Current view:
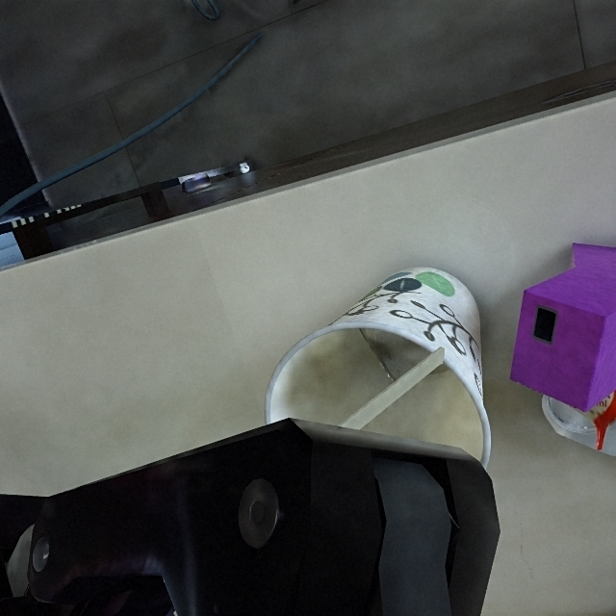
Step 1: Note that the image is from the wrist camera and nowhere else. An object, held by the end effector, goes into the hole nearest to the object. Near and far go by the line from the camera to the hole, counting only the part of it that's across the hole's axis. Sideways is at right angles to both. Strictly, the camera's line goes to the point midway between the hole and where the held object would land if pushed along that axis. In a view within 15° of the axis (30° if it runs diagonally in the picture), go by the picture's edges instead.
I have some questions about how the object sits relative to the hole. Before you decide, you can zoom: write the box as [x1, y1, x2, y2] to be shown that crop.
[360, 210, 600, 450]
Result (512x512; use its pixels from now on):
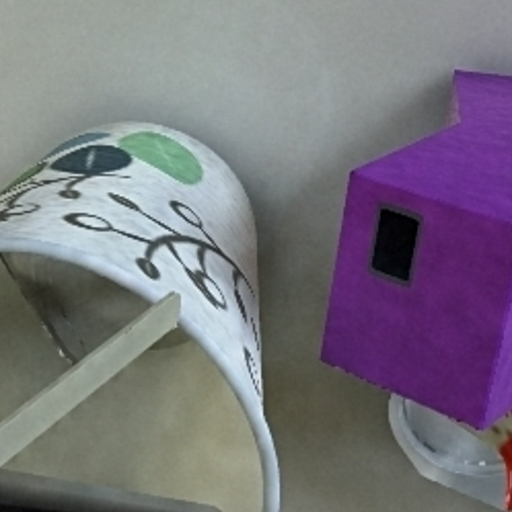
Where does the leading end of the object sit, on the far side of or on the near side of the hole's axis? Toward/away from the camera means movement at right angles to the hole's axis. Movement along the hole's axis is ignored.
far side
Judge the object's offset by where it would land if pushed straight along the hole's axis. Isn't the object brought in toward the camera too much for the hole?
No
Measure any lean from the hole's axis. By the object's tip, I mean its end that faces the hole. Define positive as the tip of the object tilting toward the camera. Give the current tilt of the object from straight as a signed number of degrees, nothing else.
-7
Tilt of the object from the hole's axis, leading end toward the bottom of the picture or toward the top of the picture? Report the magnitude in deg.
up, 7°
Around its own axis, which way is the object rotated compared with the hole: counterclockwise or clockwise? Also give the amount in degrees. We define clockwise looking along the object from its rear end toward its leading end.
counterclockwise, 1°
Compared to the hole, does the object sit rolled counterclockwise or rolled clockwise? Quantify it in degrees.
counterclockwise, 1°
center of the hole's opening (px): (394,244)
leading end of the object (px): (177,305)
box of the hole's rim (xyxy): [371, 207, 419, 281]
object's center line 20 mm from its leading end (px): (113,355)
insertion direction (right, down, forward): [0.76, -0.26, 0.60]
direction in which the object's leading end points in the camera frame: [0.63, -0.32, 0.71]
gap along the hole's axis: 48.9 mm
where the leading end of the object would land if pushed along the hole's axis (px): (345,223)
